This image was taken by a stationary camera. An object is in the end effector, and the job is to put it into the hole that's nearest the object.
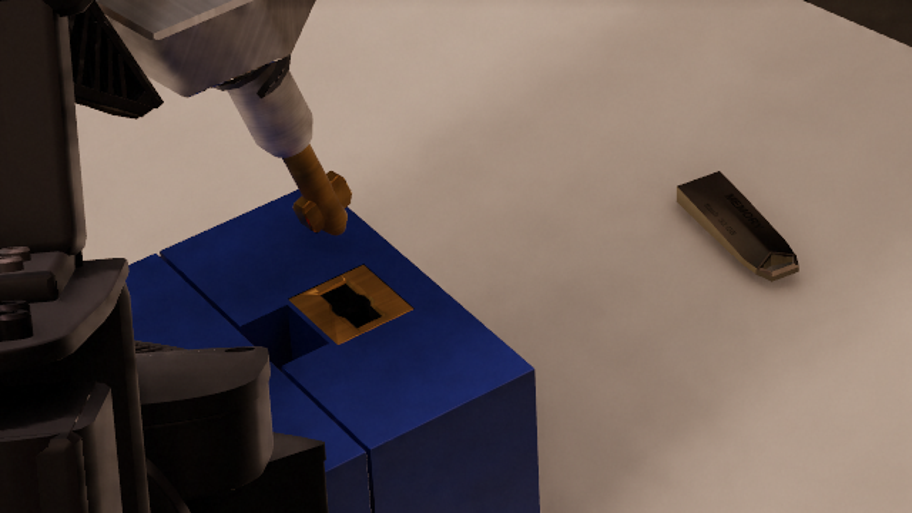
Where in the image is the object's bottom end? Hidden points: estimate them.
[338, 230]
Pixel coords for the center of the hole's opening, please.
[351, 303]
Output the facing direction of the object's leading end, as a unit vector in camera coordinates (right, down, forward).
[0.34, 0.67, 0.66]
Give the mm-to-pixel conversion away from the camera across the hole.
3.2
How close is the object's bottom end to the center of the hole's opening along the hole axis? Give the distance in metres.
0.014 m
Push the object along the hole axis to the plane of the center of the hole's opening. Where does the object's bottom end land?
[343, 287]
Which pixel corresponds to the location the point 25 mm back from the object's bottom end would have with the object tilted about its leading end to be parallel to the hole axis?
[330, 126]
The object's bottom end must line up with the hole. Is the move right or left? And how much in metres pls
0.001 m right
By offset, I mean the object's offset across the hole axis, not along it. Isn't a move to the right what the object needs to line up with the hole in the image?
Yes
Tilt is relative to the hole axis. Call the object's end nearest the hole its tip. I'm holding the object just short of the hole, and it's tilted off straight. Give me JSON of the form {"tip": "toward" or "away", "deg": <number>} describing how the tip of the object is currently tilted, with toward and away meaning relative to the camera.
{"tip": "away", "deg": 5}
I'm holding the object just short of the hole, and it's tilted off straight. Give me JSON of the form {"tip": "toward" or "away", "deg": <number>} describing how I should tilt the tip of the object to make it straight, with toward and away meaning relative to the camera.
{"tip": "toward", "deg": 5}
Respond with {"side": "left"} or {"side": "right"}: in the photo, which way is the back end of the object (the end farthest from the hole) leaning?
{"side": "left"}
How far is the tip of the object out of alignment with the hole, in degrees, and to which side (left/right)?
18 degrees, right
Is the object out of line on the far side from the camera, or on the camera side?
On the far side from the camera, 5 mm.
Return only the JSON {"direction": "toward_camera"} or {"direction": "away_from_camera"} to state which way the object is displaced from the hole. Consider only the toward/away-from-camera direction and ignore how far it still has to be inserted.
{"direction": "away_from_camera"}
